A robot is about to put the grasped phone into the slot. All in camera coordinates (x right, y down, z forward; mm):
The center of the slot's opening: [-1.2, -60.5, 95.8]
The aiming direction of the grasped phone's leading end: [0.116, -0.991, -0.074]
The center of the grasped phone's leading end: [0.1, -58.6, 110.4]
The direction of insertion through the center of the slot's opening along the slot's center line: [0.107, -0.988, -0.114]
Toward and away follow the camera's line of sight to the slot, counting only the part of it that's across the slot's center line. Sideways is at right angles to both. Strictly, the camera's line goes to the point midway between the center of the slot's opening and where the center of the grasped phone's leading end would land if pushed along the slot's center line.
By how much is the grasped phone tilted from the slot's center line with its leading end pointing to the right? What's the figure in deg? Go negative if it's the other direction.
0.7
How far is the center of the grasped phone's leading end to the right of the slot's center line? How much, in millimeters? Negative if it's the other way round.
2.5
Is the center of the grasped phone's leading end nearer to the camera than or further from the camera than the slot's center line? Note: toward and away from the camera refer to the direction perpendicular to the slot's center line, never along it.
further
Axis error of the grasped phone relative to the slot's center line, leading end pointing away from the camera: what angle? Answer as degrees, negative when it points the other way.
2.3
